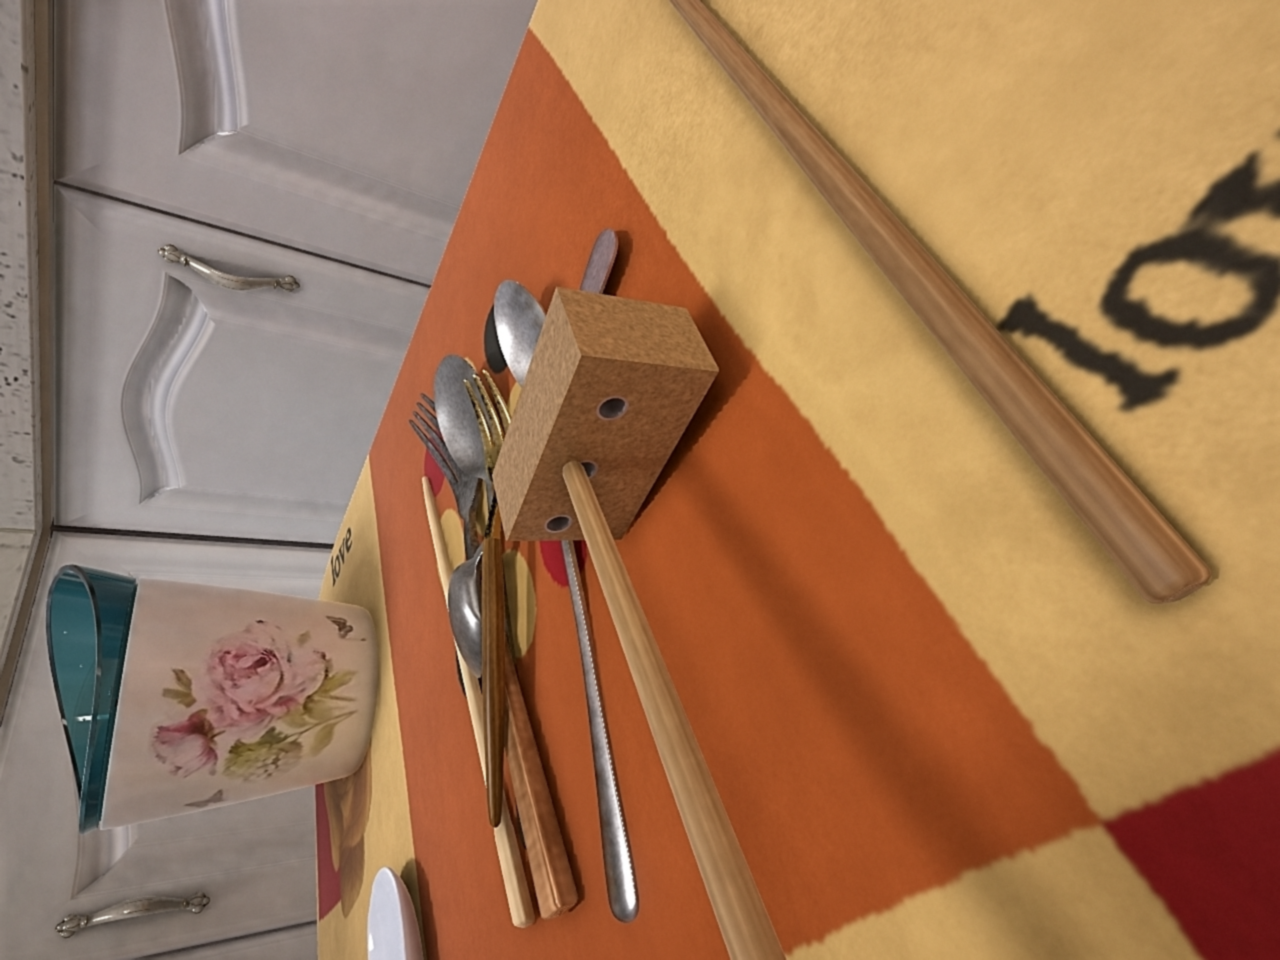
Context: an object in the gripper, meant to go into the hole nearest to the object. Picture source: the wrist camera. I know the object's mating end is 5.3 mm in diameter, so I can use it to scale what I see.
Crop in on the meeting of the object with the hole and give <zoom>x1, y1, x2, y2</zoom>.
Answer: <zoom>490, 410, 630, 550</zoom>
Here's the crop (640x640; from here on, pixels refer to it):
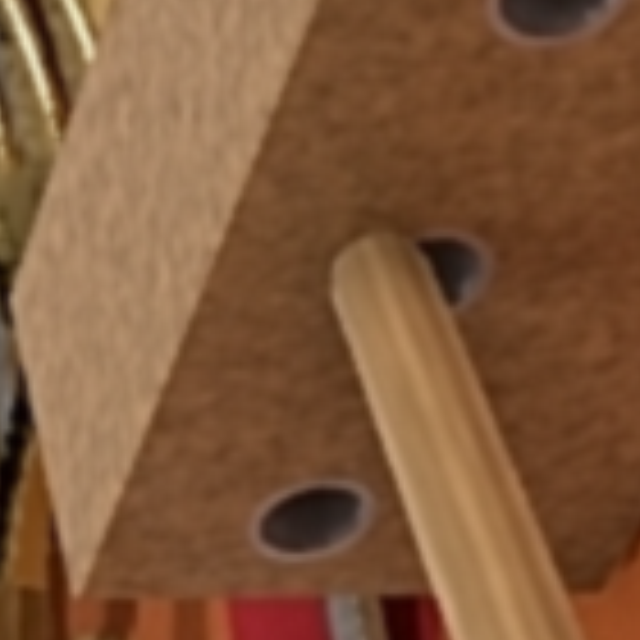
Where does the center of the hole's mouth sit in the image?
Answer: [426, 277]
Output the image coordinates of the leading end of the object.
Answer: [375, 265]
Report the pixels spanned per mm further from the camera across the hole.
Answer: 11.9
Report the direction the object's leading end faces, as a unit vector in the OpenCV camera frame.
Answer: [-0.30, -0.61, 0.74]
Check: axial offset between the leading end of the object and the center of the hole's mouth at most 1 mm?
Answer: yes
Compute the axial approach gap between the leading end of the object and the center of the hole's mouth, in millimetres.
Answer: 0.6 mm
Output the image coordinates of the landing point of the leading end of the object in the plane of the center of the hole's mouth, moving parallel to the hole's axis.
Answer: [372, 256]
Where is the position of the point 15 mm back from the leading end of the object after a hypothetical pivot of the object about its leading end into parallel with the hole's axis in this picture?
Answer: [445, 493]
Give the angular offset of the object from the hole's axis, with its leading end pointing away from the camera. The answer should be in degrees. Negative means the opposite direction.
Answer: +11
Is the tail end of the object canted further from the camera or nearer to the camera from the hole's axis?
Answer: nearer
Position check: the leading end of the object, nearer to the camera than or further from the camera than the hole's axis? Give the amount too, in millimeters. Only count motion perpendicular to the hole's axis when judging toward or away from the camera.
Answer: nearer, 3.0 mm
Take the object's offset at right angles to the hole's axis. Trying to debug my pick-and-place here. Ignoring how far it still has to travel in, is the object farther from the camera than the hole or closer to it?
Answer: Closer
